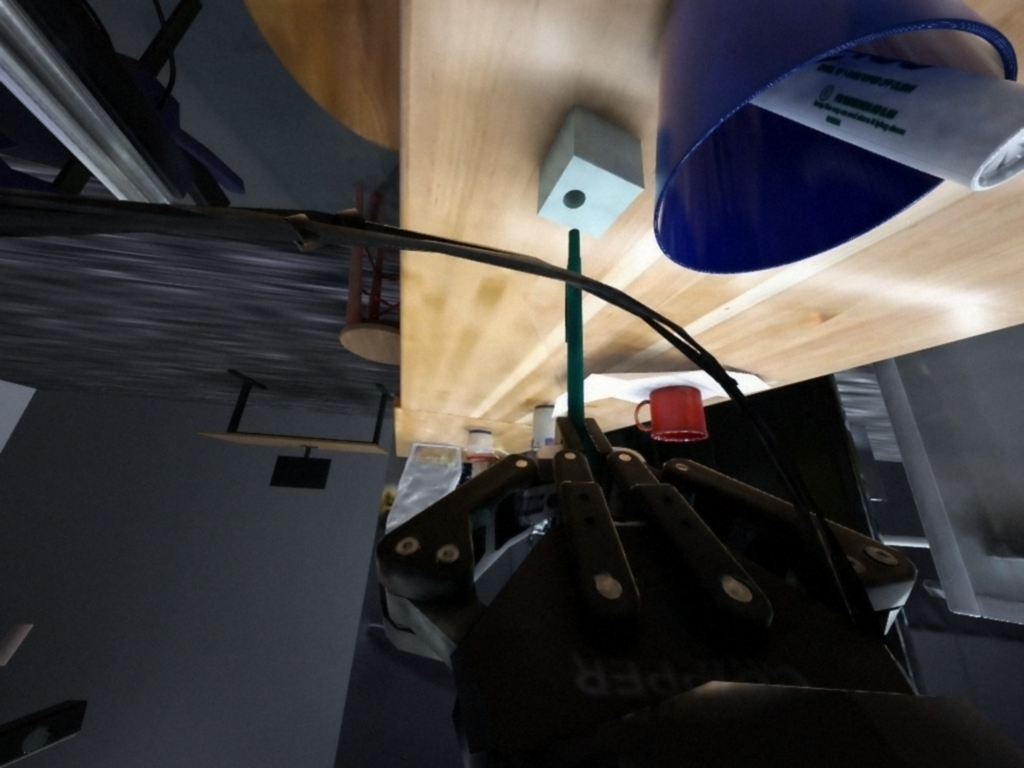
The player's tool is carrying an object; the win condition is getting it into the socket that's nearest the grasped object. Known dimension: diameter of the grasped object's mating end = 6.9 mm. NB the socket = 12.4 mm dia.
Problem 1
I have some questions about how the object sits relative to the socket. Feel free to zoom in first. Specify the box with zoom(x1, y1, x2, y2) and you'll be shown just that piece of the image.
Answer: zoom(540, 150, 670, 280)
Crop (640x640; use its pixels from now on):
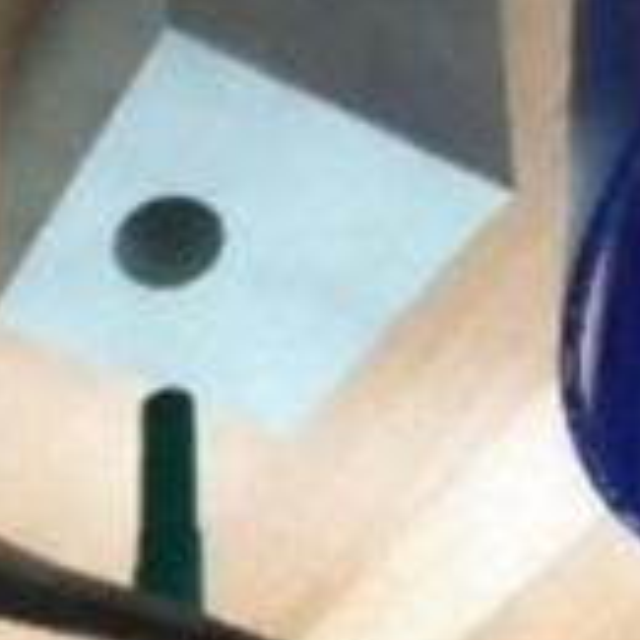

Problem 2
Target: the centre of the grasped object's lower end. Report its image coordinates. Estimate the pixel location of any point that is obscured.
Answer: x=167, y=400

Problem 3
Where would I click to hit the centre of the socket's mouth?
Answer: x=168, y=243

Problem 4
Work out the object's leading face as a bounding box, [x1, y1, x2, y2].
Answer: [140, 383, 195, 417]

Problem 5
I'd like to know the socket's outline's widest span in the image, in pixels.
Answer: 114

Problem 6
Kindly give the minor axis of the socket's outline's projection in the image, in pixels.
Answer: 92

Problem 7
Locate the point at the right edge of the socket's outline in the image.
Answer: x=225, y=238

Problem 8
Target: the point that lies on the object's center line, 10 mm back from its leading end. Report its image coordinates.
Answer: x=168, y=485

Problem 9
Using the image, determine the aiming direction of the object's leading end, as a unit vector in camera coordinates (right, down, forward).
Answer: [0.02, -0.99, 0.16]

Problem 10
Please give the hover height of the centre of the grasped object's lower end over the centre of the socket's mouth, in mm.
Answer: 20.5

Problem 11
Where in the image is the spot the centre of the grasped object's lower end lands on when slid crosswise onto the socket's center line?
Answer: x=167, y=388

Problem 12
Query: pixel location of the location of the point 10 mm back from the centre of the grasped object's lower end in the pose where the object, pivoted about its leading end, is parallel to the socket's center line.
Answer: x=167, y=475

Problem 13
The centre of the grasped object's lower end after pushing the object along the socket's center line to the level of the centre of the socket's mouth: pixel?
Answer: x=168, y=256

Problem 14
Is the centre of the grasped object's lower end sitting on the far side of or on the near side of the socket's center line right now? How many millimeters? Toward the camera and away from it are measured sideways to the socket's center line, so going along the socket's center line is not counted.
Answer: 1.7 mm to the far side

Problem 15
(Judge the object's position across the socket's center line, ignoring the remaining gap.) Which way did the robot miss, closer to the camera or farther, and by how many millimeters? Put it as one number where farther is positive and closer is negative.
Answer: +1.7 mm

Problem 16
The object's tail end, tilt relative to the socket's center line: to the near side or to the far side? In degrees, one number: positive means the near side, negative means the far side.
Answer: -10

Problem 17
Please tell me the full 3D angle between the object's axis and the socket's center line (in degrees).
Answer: 10
